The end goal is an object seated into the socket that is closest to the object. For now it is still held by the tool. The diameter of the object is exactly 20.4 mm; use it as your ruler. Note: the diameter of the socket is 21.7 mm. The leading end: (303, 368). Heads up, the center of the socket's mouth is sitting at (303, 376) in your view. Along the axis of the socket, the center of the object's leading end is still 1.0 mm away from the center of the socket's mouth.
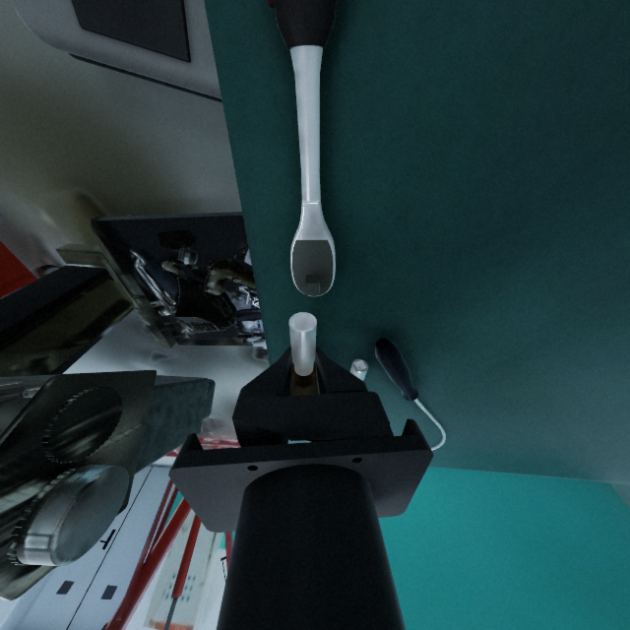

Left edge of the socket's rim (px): (291, 376)
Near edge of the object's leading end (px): (304, 376)
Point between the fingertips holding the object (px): (303, 352)
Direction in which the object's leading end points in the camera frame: [-0.03, 0.71, 0.70]
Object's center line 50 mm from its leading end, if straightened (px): (303, 332)
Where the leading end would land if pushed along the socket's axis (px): (303, 368)
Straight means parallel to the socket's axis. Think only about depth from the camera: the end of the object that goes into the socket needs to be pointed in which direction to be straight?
Toward the camera
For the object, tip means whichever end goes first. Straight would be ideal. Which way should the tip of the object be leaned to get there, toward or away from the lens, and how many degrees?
Toward the lens, 2.4°
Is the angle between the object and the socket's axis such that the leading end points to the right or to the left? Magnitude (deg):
Right, 0.3°
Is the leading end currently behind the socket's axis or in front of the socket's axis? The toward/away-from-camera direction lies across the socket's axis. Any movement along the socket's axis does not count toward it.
Behind
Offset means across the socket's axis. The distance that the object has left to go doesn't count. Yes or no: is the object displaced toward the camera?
No
